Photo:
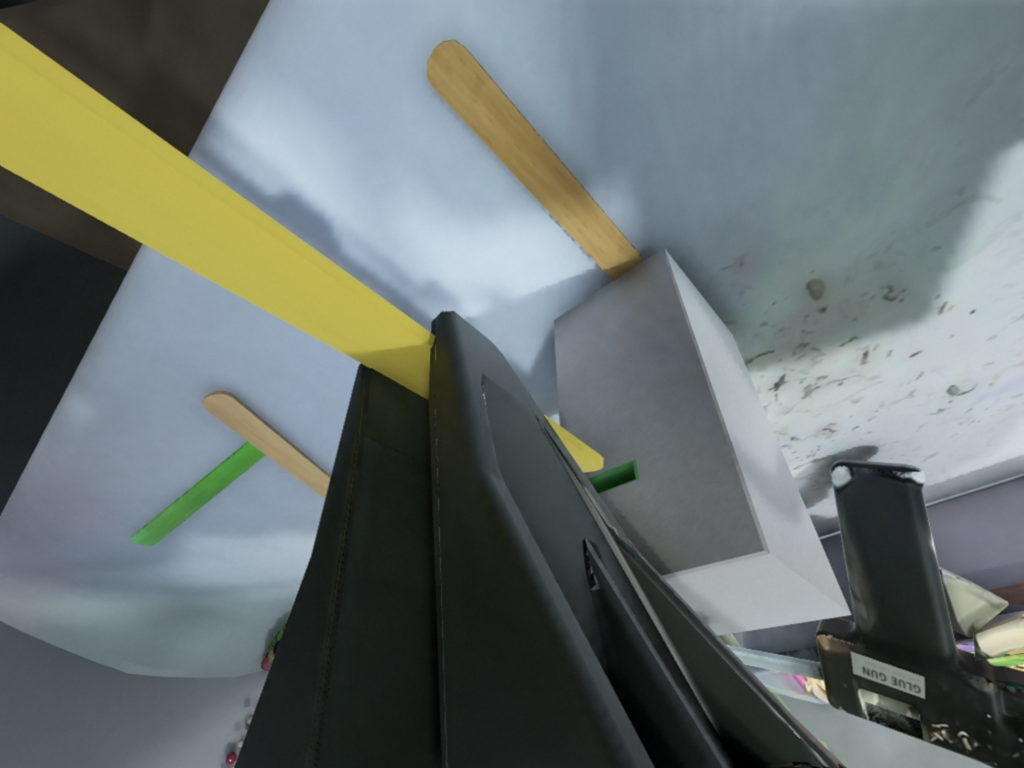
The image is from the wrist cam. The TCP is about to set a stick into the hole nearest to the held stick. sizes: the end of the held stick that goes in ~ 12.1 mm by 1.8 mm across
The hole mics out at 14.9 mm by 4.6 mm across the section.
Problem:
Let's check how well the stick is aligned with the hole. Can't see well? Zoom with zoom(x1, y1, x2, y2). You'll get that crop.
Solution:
zoom(530, 430, 650, 550)
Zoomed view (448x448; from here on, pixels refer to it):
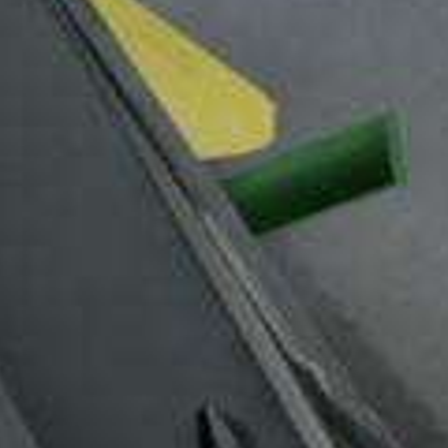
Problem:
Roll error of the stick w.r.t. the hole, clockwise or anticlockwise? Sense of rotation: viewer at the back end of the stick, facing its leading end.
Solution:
Clockwise
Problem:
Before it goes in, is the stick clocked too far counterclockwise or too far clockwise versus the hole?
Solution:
clockwise
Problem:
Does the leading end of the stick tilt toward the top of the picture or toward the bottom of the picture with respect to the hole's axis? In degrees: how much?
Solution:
1 degree up
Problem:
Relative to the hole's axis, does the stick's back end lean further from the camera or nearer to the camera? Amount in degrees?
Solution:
12 degrees nearer
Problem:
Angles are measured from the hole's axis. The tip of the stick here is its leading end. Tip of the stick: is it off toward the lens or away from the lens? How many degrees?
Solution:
Away from the lens, 12°
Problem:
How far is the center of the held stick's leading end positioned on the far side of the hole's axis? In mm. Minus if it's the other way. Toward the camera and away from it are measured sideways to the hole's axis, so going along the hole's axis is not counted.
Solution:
0.1
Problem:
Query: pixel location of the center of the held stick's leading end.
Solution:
(212, 142)
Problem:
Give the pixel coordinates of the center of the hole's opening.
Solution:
(286, 190)
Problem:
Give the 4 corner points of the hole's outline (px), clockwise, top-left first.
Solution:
(187, 196), (384, 116), (395, 183), (192, 260)
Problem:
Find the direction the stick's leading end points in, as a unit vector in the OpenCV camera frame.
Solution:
[0.58, 0.42, 0.70]
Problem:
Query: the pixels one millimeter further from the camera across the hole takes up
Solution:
12.5
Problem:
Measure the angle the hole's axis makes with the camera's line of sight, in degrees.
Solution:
41
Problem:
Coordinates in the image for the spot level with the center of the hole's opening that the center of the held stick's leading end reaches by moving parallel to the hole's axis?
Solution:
(285, 189)
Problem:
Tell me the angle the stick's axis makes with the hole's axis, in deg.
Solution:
12
